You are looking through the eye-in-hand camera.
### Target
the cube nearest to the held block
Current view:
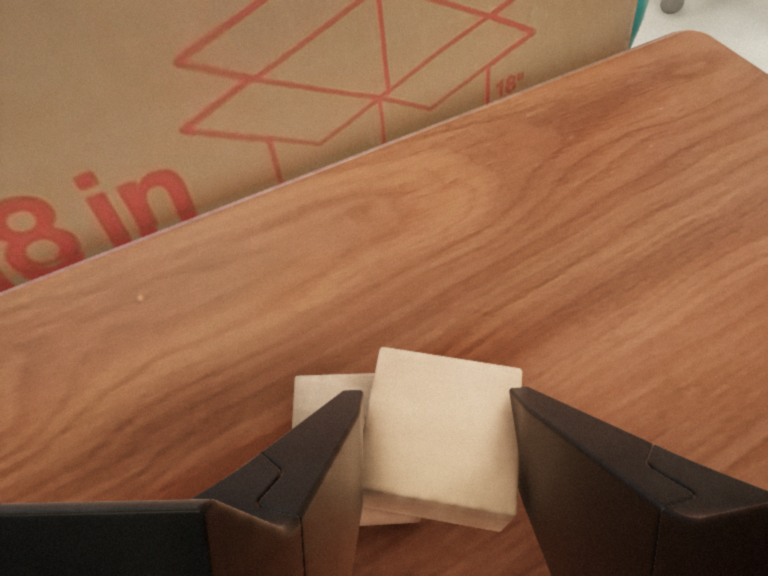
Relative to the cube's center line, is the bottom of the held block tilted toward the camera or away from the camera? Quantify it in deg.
toward, 1°
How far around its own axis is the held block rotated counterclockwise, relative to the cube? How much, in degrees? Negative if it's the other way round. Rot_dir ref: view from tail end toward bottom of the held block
-12
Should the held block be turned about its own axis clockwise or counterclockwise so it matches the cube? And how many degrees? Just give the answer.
counterclockwise, 12°
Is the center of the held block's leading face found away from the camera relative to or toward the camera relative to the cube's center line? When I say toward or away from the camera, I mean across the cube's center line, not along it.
toward
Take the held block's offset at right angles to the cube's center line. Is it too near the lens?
Yes
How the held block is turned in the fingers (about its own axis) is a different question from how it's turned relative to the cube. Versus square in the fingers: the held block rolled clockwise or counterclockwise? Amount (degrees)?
clockwise, 11°
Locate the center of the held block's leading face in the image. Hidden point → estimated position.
(436, 448)
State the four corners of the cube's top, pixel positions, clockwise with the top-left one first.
(294, 374), (415, 369), (424, 499), (286, 504)
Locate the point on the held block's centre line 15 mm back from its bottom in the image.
(441, 424)
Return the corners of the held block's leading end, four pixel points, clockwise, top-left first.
(380, 376), (508, 397), (501, 533), (355, 506)
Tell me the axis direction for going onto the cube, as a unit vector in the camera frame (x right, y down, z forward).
[0.01, 0.54, 0.84]
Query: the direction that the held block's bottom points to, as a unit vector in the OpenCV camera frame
[0.01, 0.56, 0.83]
